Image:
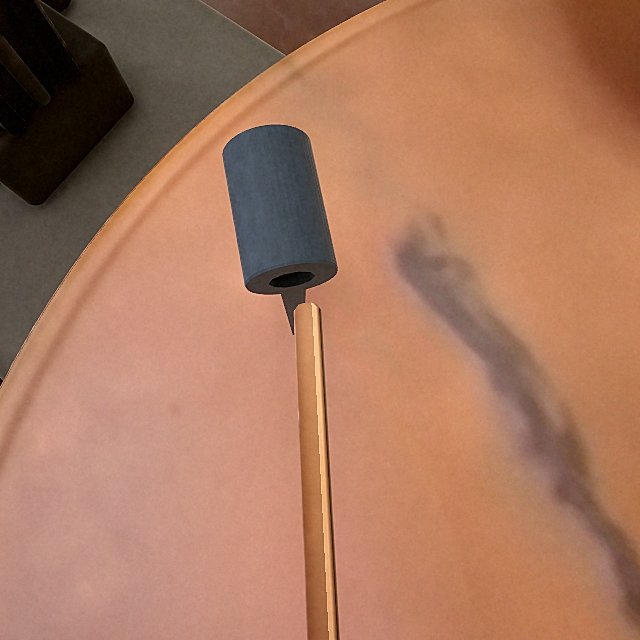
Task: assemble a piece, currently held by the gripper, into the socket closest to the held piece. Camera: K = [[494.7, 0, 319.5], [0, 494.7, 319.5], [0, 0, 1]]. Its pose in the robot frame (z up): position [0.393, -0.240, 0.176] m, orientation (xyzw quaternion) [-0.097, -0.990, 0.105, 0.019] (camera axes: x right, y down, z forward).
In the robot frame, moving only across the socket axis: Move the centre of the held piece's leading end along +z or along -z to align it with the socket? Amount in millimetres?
-z, 7 mm

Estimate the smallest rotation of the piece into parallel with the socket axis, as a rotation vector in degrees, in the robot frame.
[-6, 0, 8]

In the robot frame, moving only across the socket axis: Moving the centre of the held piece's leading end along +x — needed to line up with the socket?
Yes

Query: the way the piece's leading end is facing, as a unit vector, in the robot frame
[-0.14, -0.98, -0.11]

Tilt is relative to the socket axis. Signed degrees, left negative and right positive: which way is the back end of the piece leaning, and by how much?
-8°

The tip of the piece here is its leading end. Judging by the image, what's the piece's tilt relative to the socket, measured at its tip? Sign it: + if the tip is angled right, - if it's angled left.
8°

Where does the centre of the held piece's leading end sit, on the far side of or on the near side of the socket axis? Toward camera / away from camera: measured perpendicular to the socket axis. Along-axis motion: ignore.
Near side

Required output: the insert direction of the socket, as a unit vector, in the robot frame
[0.00, -1.00, 0.00]

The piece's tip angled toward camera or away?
away

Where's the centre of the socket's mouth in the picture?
x=292, y=279

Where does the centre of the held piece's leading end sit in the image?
x=307, y=306

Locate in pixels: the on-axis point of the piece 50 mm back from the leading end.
x=320, y=573

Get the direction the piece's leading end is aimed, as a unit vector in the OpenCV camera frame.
[-0.05, -0.95, 0.32]

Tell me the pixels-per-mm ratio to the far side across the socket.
1.3

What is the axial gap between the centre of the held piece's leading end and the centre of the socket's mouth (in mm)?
8 mm

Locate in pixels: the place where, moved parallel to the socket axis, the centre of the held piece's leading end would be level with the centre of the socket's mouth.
x=299, y=268
